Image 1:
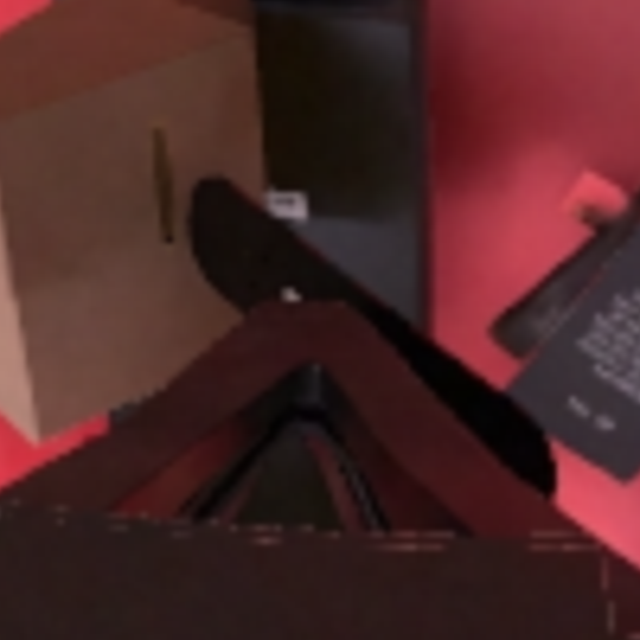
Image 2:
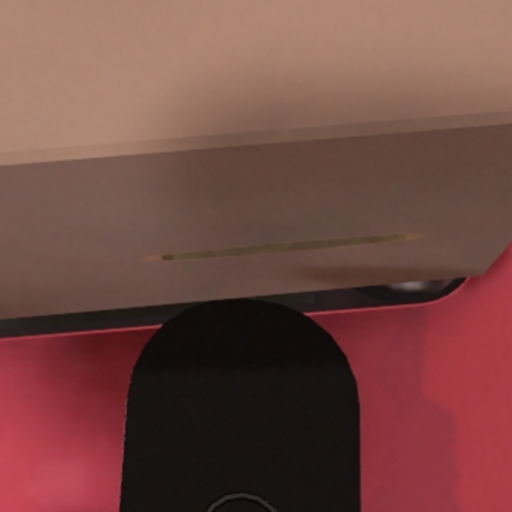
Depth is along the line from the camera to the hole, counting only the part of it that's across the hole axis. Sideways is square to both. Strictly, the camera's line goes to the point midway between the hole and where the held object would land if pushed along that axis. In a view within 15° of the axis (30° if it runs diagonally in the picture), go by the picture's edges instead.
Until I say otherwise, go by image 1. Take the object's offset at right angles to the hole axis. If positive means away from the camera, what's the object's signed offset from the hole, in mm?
+3.6 mm
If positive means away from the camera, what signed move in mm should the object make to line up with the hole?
-3.6 mm
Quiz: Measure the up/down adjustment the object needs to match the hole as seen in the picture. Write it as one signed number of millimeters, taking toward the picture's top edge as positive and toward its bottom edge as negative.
+1.0 mm
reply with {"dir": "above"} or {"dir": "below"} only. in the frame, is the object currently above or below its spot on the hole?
{"dir": "below"}
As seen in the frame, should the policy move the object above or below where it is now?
Above
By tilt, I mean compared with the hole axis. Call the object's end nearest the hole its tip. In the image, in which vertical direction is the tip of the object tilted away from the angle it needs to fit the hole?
Up
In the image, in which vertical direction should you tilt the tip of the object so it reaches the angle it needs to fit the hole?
Down
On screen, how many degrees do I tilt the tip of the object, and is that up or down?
9°, down
